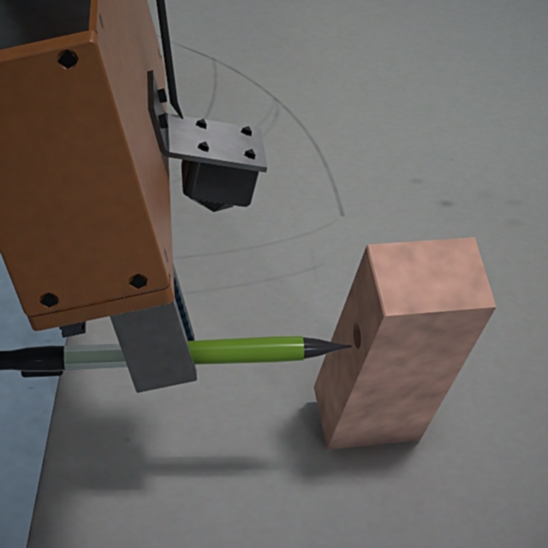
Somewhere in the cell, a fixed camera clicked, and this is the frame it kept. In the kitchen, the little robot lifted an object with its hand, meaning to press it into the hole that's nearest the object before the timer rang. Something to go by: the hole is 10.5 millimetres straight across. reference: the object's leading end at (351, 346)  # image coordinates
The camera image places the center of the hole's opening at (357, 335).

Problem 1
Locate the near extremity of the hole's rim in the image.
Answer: (360, 335)

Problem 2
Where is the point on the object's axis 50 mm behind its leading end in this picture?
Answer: (222, 351)

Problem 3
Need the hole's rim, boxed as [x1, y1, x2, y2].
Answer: [353, 322, 360, 348]

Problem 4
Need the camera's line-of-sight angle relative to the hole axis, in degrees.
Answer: 74°

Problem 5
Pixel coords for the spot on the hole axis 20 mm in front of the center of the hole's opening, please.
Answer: (307, 339)

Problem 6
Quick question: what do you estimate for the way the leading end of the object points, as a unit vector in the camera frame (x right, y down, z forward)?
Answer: [1.00, -0.04, 0.09]

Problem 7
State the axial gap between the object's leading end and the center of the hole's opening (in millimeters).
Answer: 4.4 mm

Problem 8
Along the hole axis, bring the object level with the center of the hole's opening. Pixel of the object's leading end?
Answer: (362, 345)

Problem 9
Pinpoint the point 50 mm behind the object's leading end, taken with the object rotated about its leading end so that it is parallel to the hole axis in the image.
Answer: (224, 357)

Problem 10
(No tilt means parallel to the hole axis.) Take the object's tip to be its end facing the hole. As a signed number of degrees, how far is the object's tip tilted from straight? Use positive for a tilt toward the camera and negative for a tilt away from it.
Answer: +7°

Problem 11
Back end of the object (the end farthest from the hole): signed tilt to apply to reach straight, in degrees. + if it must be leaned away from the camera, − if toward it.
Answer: -7°

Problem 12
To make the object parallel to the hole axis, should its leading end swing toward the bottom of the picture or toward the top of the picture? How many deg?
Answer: up, 3°

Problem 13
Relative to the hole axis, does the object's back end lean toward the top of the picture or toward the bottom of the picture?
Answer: up

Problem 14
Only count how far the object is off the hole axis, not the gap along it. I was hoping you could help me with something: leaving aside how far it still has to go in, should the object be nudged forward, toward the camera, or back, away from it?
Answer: back

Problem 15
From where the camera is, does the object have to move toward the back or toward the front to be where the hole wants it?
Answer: back

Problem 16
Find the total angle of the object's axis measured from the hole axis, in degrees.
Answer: 8°
